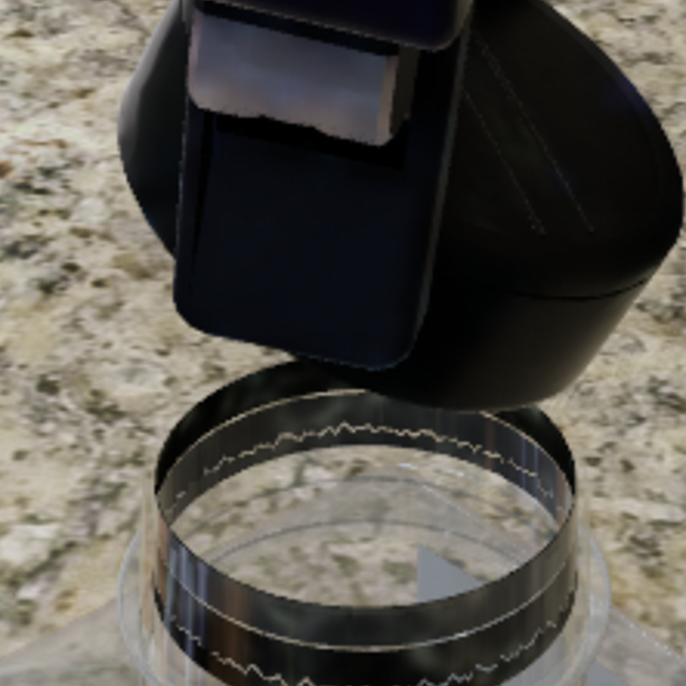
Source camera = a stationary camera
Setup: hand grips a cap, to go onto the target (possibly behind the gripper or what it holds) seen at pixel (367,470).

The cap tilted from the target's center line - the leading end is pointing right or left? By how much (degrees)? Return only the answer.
Left, 26°
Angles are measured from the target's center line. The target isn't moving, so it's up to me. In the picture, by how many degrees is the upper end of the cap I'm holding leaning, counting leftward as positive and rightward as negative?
-26°
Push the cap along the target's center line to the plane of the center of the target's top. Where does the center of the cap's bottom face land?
[364, 458]
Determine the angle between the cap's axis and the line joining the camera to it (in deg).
57°
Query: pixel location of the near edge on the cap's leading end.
[353, 389]
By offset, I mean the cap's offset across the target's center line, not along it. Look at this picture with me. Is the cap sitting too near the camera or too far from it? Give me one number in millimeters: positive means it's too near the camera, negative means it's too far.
-2 mm
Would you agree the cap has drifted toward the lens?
No
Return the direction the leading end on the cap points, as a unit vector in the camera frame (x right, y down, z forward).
[-0.50, 0.68, 0.54]
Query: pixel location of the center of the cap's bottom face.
[366, 219]
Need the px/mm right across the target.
9.2
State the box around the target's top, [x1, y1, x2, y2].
[142, 346, 588, 616]
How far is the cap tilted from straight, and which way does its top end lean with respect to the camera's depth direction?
6 degrees, top end toward the camera
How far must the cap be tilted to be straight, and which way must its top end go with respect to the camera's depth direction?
6 degrees, top end away from the camera
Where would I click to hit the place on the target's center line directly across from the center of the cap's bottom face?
[369, 231]
